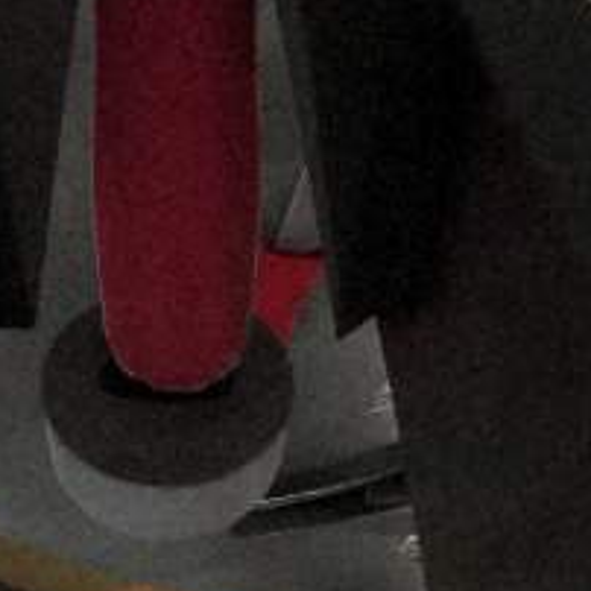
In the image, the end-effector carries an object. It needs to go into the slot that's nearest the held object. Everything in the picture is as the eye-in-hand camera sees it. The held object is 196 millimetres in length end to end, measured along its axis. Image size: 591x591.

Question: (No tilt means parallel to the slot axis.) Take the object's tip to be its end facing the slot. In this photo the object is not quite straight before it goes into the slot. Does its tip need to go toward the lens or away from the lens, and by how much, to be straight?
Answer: Toward the lens, 4°
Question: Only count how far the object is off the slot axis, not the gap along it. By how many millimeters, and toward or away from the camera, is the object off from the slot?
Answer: 3 mm toward the camera.
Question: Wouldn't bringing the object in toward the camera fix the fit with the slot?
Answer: No
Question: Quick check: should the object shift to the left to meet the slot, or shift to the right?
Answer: It should shift to the left.
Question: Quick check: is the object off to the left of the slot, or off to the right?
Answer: It's off to the right.
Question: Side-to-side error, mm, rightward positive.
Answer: 2 mm
